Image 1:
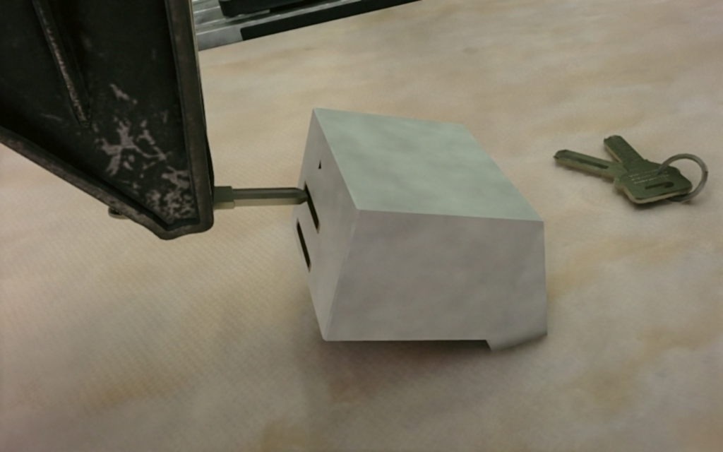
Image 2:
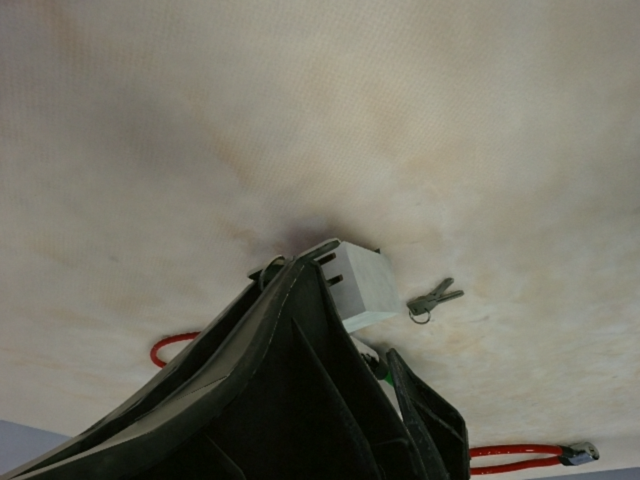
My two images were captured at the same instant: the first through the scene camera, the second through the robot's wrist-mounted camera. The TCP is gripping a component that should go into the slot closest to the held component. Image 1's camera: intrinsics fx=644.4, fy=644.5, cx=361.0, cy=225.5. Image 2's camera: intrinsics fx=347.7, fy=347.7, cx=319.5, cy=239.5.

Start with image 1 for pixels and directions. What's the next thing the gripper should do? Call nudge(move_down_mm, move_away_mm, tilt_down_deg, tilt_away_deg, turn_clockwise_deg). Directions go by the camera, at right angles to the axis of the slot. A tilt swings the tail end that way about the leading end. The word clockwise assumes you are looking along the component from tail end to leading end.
nudge(2.6, -1.5, -5, -4, 0)
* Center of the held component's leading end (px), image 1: (306,195)
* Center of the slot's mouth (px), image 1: (311,206)
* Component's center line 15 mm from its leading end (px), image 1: (246,197)
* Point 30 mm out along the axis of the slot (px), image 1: (187,198)
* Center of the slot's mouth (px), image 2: (324,285)
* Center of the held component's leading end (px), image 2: (328,286)
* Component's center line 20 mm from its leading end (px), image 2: (302,277)
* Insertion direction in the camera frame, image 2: [0.55, 0.18, 0.81]
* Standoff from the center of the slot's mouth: 1.0 mm
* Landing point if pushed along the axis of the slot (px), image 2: (329,286)
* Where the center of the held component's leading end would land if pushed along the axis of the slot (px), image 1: (310,195)

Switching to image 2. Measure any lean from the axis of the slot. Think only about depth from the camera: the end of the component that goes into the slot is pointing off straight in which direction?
Toward the camera

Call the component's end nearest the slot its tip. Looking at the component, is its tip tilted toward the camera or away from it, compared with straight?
toward

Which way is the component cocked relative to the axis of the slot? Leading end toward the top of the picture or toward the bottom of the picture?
Down

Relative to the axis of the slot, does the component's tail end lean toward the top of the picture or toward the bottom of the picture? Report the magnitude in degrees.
Up, 5.7 deg
